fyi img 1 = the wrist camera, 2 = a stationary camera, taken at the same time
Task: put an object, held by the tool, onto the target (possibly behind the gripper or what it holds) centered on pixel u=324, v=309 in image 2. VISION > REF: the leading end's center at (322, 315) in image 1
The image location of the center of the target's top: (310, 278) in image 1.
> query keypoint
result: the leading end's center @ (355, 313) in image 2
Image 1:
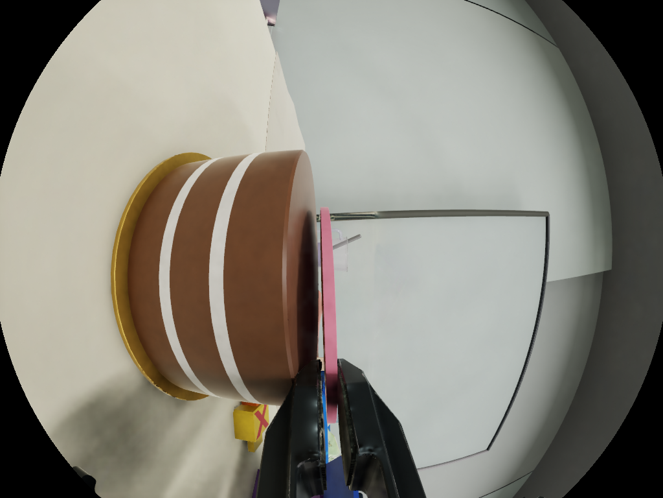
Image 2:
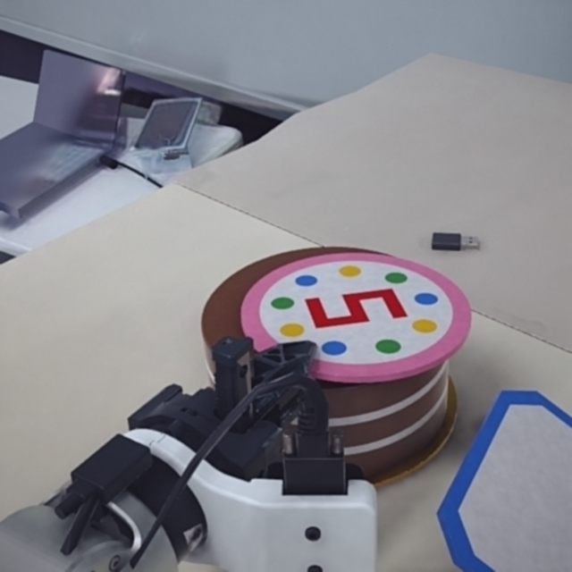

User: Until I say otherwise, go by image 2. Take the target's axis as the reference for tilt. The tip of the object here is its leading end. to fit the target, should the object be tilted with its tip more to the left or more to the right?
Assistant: right
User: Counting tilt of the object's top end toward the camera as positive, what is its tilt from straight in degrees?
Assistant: -3°
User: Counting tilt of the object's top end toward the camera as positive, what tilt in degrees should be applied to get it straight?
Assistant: 3°
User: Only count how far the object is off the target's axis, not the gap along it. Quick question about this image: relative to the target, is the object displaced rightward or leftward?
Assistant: It's displaced rightward.
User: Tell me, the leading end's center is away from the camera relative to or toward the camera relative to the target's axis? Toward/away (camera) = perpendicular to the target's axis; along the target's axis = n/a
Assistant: toward
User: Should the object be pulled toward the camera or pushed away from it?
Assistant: pushed
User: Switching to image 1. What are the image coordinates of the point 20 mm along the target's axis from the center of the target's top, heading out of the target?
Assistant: (345, 278)
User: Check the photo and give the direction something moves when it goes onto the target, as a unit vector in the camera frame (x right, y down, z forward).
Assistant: [-1.00, 0.01, 0.01]
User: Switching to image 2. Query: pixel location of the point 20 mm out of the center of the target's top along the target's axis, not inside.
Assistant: (323, 279)
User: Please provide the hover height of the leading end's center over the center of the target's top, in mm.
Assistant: 6.4 mm
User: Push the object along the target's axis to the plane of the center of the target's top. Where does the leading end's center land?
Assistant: (355, 323)
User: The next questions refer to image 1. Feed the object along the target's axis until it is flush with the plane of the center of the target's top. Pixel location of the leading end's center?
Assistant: (311, 315)
